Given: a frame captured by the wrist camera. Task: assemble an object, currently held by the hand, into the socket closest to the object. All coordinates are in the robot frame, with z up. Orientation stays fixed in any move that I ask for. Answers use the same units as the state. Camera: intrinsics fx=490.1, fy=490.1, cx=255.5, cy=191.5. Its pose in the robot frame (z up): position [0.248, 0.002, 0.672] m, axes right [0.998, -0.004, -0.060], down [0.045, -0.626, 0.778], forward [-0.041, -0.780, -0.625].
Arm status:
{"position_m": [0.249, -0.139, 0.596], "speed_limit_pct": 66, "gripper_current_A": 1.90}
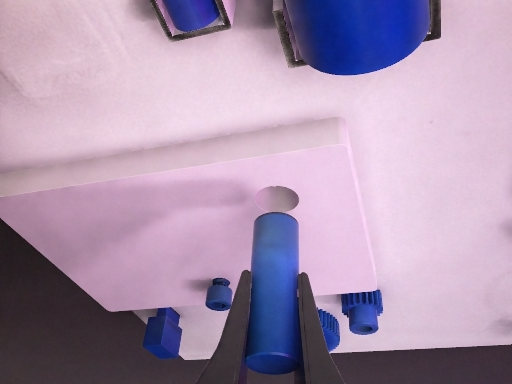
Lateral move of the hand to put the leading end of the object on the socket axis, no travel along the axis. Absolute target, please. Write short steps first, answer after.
Now at [0.249, -0.139, 0.596]
Move by [0.000, -0.007, 0.000]
x: 0.249 + 0.000 = 0.249
y: -0.139 - 0.007 = -0.146
z: 0.596 + 0.000 = 0.596
=> [0.249, -0.146, 0.596]

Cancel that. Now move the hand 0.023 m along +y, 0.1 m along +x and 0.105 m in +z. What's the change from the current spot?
[0.100, 0.023, 0.105]
